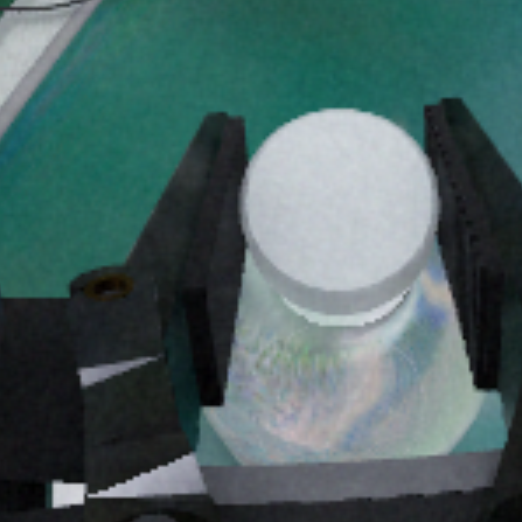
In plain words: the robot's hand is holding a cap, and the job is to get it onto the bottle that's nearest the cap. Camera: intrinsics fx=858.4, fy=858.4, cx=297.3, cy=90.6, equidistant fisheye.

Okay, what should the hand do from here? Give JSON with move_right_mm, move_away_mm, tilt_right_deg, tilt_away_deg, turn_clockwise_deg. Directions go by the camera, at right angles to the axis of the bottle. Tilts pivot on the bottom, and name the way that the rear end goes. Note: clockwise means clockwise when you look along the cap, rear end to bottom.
{"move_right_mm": -0.2, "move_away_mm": -1.7, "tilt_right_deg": -1, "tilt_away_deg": 7, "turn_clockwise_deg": 0}
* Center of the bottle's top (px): [342, 256]
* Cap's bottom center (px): [340, 224]
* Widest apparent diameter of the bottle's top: 147 px
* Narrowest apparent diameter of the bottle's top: 136 px
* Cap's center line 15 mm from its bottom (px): [339, 201]
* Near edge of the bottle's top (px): [349, 327]
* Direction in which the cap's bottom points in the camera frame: [0.06, 0.40, 0.91]
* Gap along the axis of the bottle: 13.7 mm
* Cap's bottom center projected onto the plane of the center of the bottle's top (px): [343, 249]
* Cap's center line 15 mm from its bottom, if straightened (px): [337, 192]
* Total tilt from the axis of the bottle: 7 degrees
